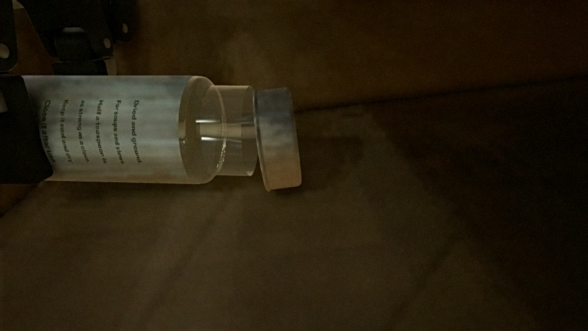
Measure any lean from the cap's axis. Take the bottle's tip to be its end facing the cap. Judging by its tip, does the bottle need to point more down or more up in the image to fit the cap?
up

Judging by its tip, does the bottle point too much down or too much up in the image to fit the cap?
down

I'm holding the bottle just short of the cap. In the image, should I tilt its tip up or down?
Up

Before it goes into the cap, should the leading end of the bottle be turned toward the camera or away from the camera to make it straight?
away

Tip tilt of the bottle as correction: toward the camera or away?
As correction, the tip should be tilted 5° away from the camera.

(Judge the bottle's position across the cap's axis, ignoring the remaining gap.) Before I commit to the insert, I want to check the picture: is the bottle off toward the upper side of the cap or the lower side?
It's off toward the upper side in the picture.

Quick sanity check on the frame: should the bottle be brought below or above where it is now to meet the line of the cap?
Below
